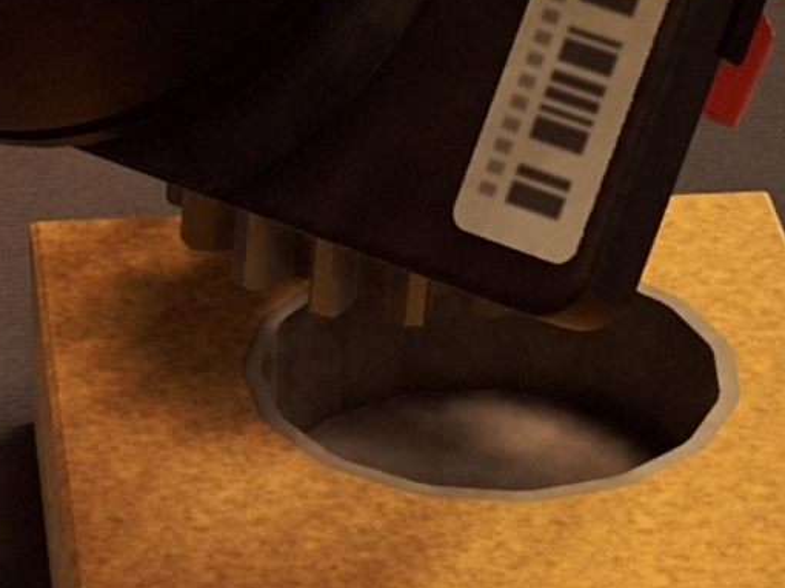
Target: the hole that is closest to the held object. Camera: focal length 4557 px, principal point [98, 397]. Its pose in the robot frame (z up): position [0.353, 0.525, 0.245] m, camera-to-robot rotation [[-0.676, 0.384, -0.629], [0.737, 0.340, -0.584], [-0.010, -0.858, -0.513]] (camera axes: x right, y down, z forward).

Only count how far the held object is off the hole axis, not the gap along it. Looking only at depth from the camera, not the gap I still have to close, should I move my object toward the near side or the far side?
Toward the near side.
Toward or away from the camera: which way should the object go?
Toward the camera
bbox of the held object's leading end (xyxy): [165, 105, 603, 327]
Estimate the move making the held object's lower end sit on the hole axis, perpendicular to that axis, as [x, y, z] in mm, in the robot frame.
[2.2, 15.0, 0.0]
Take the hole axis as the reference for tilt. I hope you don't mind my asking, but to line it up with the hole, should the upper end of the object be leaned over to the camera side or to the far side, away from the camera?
Far side
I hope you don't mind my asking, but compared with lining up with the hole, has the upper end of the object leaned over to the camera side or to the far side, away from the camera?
Camera side
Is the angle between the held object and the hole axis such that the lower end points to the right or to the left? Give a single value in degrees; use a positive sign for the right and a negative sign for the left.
-3
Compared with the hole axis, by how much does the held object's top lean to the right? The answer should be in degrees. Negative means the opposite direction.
3
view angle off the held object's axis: 60 degrees
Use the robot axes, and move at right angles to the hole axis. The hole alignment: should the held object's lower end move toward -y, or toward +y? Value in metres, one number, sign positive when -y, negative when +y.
-0.0150
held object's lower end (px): [385, 211]
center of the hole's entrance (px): [490, 369]
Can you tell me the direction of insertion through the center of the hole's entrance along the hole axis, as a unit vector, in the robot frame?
[0.00, 0.00, -1.00]
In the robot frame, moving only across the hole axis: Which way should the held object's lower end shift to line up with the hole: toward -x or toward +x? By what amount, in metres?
0.0022 m +x
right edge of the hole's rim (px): [721, 377]
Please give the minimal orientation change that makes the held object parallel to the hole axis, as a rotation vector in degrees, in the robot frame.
[4, 1, 0]
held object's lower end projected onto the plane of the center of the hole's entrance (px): [383, 309]
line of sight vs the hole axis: 60 degrees
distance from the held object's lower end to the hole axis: 0.0151 m
